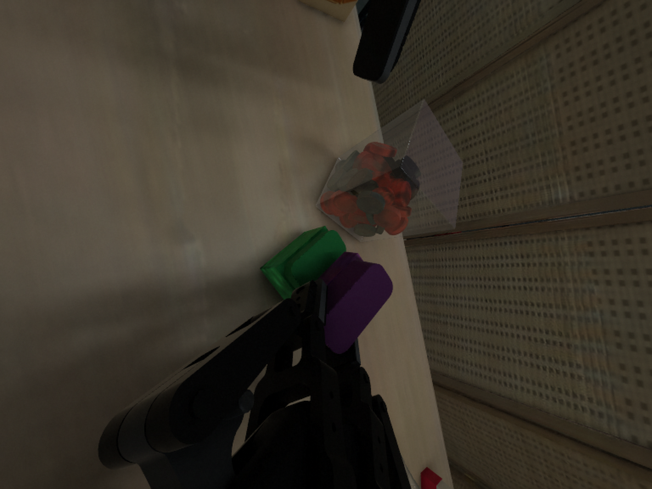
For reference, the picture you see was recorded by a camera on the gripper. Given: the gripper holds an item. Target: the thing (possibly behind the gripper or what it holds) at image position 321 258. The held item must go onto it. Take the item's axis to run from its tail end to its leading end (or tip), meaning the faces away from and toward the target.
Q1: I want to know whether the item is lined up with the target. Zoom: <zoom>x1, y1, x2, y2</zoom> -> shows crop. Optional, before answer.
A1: <zoom>190, 150, 410, 370</zoom>
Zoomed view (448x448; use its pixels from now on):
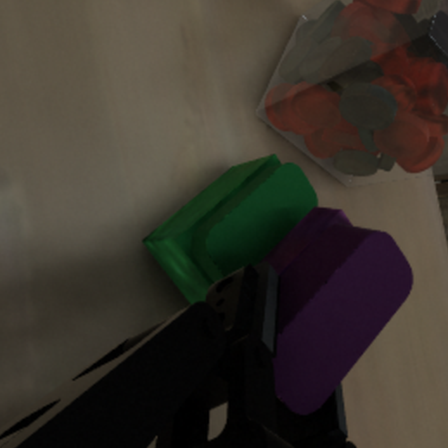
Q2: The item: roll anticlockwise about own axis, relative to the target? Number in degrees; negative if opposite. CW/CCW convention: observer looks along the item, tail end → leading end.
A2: 4
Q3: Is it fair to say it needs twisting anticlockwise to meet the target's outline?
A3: No
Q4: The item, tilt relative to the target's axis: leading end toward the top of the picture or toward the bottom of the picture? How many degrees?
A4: 9° up
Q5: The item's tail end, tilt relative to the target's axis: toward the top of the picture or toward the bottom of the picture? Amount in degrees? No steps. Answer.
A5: 9° down
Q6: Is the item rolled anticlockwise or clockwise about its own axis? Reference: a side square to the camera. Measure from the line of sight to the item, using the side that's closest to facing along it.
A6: clockwise
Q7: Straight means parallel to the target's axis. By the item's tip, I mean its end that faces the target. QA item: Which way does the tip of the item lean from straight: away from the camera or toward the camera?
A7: The tip leans 7° away from the camera.
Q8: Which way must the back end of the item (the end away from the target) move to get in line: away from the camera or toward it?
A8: Away from the camera
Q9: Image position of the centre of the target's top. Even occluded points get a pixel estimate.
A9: (268, 220)
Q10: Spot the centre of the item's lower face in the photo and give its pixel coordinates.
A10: (282, 288)
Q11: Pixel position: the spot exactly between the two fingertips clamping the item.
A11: (278, 327)
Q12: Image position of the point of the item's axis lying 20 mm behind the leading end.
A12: (311, 302)
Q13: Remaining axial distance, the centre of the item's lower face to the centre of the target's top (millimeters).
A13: 8 mm
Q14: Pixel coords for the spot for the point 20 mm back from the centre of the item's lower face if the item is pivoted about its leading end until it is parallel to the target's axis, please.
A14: (317, 293)
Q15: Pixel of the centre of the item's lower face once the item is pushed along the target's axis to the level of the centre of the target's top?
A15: (270, 286)
